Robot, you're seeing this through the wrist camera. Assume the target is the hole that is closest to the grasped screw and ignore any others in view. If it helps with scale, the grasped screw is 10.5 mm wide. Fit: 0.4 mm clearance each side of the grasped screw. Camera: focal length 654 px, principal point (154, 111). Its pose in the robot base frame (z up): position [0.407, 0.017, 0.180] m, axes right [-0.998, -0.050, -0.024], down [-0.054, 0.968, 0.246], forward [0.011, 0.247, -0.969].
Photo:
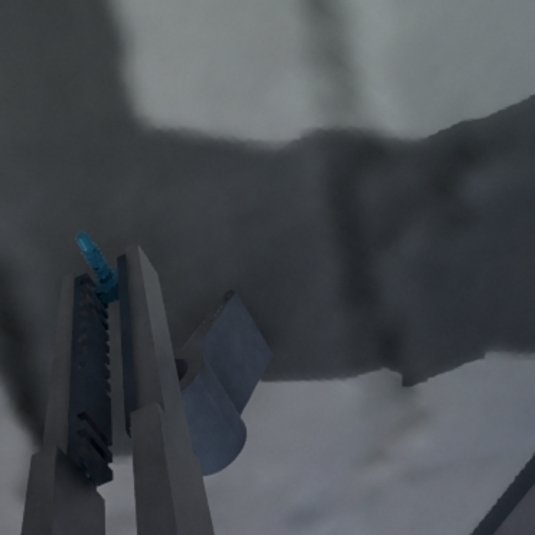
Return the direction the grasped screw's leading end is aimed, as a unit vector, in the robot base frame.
[-0.52, 0.85, -0.01]
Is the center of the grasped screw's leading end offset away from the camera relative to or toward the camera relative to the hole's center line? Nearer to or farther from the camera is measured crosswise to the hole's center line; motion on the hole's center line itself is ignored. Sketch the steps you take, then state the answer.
Leading end at (117, 294), hole at (169, 374)
Gap along the axis ≈ 25.2 mm
Pushed straight in, it lands at (162, 366)
Its miss has a component of 10.6 px away from the camera
Scale that way ≈ 1.97 px/mm
Offset = 10.6 / 1.97 = 5.4 mm
So: away
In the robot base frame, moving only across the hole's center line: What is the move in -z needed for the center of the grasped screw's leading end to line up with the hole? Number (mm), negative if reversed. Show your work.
Move right ≈ 0.4 mm, along [-0.80, -0.50, -0.34]
Move away from the camera ≈ -5.4 mm, along [0.28, 0.18, -0.94]
z: 0.4 × -0.34 + -5.4 × -0.94 = 4.9 mm
So: -4.9
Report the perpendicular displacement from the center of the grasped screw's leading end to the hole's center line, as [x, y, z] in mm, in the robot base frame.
[-1.9, -1.2, 4.9]
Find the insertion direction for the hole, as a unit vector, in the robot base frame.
[-0.53, 0.85, 0.00]
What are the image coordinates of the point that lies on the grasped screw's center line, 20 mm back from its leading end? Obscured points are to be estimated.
(79, 234)
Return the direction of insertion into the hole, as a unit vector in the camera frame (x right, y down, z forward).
[0.49, 0.85, 0.20]
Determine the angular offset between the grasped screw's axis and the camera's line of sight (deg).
66 deg
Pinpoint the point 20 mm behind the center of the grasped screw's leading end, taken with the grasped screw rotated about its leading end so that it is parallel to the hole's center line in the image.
(78, 234)
